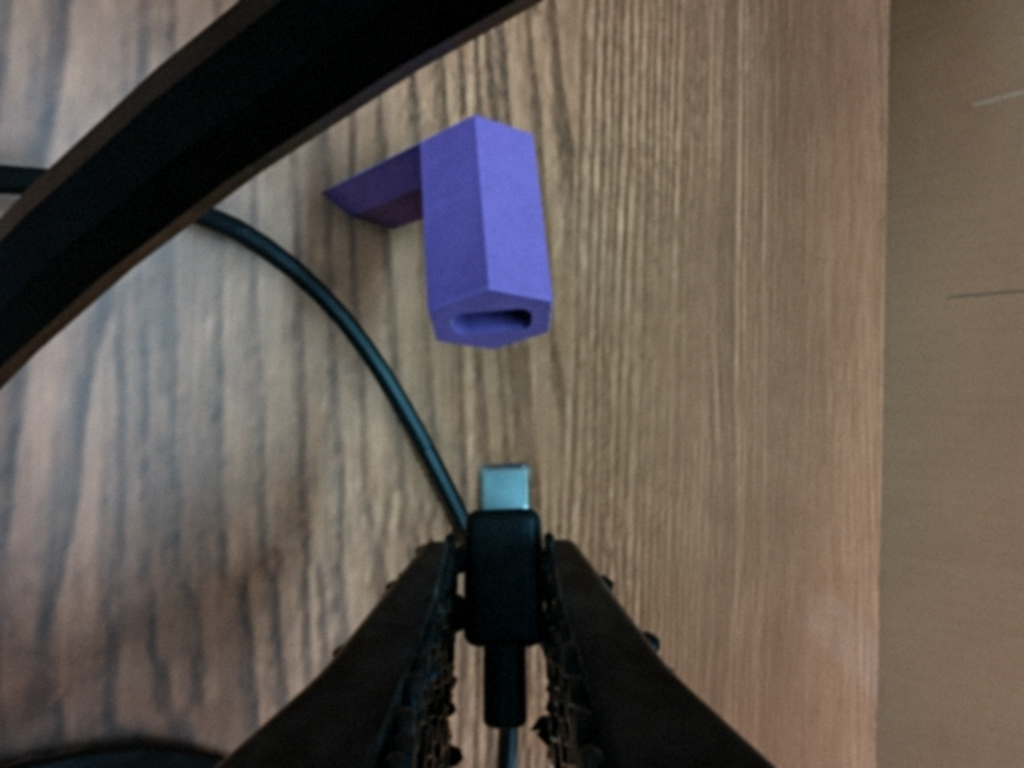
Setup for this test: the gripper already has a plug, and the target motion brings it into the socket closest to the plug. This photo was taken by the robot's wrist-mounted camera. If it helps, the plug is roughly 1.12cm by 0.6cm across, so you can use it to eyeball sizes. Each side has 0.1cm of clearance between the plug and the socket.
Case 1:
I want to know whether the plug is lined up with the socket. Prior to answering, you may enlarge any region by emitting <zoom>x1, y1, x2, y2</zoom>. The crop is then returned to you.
<zoom>250, 230, 780, 760</zoom>
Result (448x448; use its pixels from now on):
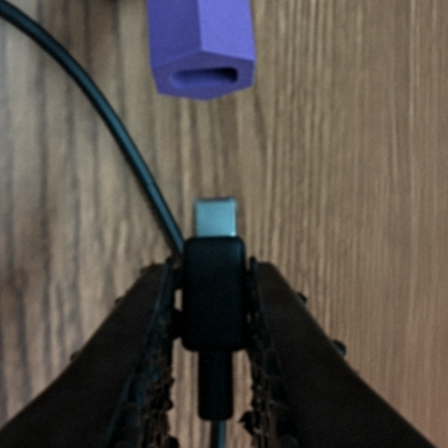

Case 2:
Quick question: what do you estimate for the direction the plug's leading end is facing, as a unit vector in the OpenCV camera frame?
[-0.01, -0.94, 0.33]

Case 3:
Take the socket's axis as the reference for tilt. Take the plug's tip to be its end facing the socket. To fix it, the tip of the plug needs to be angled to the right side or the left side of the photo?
It needs to be angled to the left side.

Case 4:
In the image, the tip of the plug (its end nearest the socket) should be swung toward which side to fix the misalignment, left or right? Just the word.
left

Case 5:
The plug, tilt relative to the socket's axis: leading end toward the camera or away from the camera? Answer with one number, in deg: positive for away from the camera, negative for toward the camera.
-1.0

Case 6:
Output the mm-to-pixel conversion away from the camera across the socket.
2.3

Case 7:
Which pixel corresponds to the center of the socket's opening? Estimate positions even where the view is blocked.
[204, 78]

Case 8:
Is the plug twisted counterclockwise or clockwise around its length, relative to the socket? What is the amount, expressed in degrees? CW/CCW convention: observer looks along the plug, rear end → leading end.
counterclockwise, 10.2 degrees

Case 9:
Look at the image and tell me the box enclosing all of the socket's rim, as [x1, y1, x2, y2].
[170, 66, 238, 88]

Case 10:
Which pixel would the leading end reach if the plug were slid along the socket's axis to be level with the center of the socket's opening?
[204, 79]

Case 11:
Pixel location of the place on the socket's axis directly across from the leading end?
[214, 196]

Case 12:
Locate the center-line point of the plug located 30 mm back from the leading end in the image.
[215, 378]

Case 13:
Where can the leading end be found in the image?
[214, 197]

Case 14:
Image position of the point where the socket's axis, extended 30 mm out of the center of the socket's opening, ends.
[217, 231]
